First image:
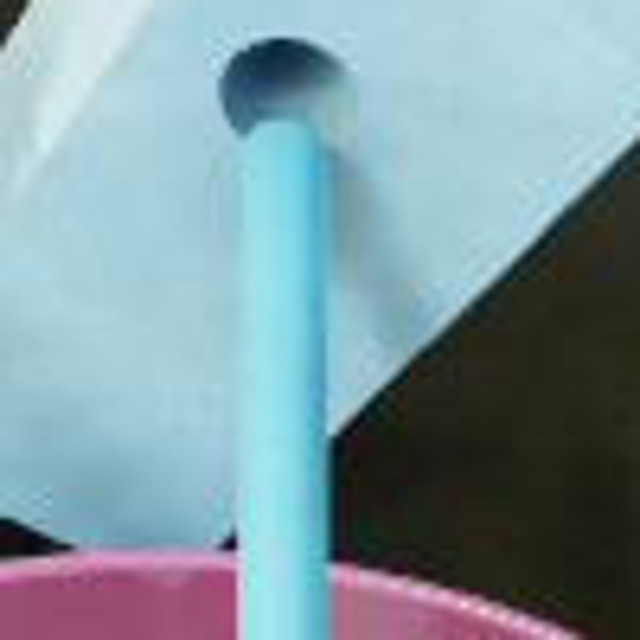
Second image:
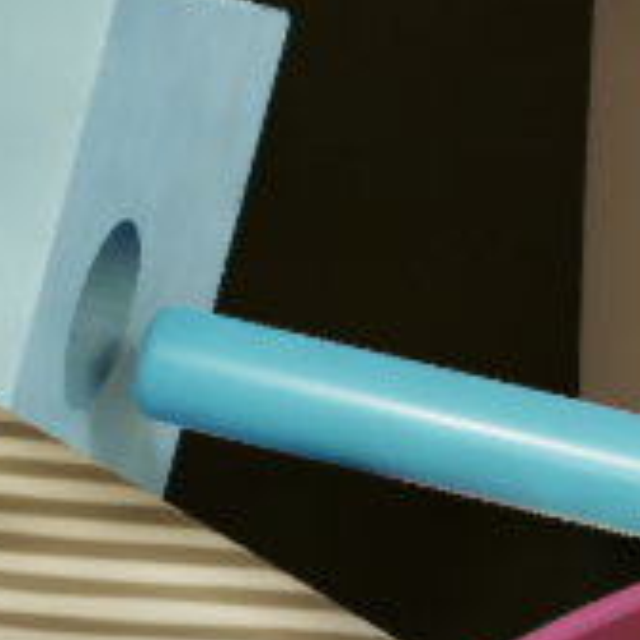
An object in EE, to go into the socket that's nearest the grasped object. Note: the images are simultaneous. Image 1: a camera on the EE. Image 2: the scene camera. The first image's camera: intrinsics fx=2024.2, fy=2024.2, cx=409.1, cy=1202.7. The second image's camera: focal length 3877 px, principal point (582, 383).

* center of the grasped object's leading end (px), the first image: (285, 147)
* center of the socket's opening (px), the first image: (290, 99)
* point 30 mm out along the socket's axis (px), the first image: (255, 387)
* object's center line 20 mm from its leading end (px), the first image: (284, 337)
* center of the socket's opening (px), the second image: (102, 315)
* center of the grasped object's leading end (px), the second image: (144, 358)
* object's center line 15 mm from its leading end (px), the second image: (379, 414)
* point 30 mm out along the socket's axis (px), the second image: (566, 451)
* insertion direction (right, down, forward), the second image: [-0.95, -0.27, 0.15]
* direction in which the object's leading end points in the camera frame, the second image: [-0.97, -0.23, 0.08]
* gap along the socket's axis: 2.9 mm
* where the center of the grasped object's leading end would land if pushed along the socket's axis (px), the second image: (99, 344)
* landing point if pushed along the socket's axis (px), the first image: (288, 120)
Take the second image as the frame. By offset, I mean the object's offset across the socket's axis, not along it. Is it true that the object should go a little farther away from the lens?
No
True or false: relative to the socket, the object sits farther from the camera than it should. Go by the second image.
True
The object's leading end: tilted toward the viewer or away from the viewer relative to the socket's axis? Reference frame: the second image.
toward
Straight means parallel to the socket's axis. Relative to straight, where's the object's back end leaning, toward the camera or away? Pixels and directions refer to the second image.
It's leaning away from the camera.
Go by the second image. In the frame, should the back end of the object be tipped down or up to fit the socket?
down
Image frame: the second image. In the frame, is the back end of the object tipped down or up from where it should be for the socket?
up
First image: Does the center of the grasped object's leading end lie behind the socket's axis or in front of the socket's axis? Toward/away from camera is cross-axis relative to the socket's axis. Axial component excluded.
behind
